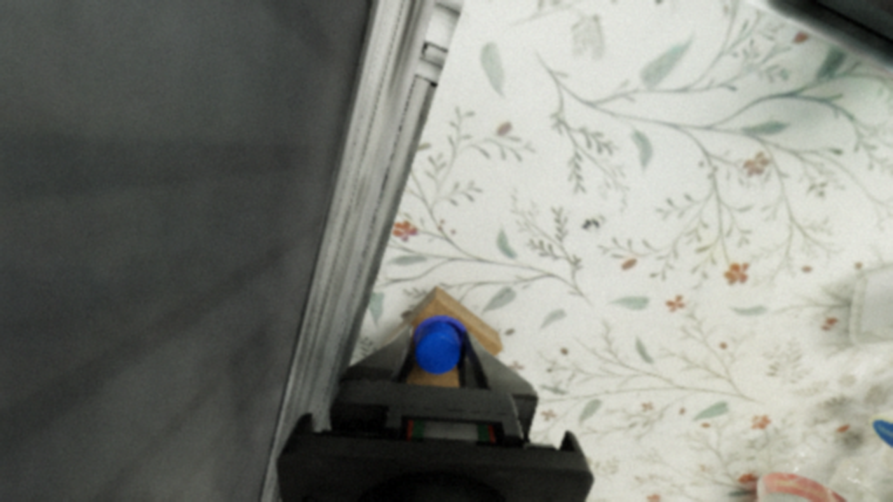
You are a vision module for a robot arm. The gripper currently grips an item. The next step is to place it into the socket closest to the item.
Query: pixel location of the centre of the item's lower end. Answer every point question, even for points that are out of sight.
(437, 341)
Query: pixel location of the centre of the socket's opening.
(441, 339)
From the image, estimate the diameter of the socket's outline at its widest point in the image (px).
44 px
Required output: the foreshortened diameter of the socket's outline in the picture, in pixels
37 px
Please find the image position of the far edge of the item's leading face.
(436, 360)
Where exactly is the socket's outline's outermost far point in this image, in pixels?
(440, 357)
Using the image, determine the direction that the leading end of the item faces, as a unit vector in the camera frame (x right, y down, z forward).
[-0.02, -0.20, 0.98]
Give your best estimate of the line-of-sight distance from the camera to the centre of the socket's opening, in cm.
20.5 cm
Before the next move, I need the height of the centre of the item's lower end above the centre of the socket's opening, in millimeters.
3 mm
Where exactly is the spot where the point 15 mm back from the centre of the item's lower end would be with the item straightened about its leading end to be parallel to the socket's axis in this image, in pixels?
(436, 355)
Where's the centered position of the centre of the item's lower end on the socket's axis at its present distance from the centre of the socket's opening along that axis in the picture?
(441, 341)
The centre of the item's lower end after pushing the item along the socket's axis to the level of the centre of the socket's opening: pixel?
(437, 338)
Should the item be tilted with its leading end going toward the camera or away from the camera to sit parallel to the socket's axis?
toward
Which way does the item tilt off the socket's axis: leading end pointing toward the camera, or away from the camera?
away
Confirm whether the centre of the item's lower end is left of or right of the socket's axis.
left
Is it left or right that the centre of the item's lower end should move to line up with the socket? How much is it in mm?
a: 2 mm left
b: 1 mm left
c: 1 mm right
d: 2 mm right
d
